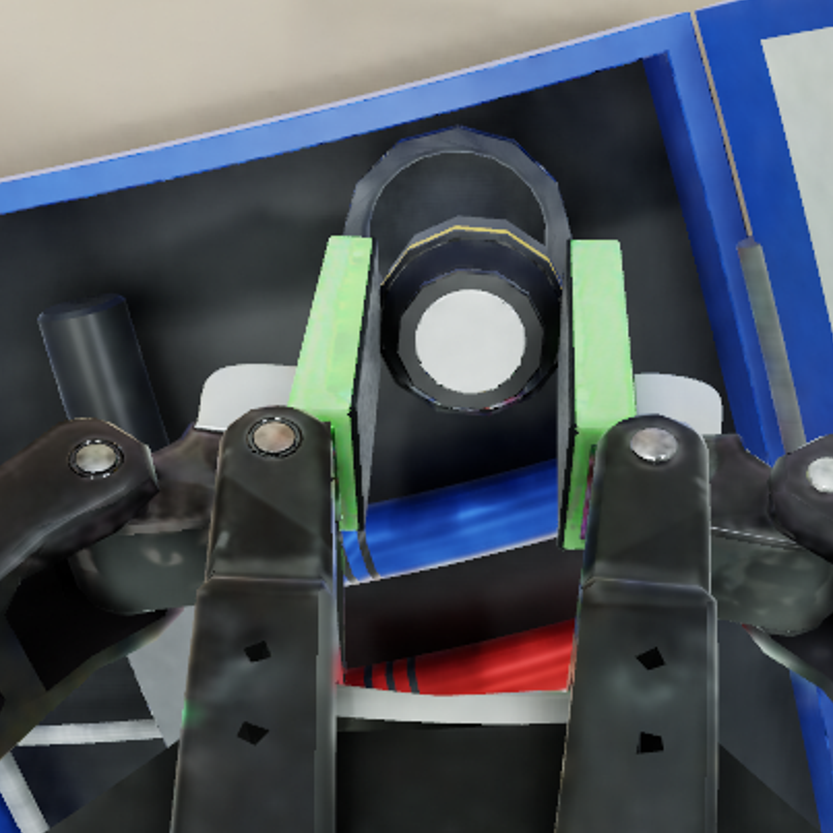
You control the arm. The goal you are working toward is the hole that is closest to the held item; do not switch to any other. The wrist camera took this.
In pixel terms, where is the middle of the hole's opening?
[456, 241]
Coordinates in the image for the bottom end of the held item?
[474, 302]
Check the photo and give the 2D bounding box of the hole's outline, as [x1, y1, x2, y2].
[364, 150, 548, 328]
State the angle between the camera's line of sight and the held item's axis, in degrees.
13
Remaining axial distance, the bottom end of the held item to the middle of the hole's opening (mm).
Can't tell exactly when looking along the axis: probably 0 to 15 mm. A look from the side would help.
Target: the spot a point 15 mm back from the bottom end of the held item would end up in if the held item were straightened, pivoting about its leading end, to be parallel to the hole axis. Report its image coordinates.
[473, 326]
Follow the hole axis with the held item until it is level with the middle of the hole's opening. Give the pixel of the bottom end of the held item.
[474, 284]
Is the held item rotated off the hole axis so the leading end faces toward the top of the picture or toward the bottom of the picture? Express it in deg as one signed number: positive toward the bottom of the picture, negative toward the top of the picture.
1
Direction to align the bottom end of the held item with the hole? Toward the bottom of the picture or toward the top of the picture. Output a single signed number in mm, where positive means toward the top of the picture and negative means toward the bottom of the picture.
8
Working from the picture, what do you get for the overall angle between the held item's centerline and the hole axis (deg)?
1
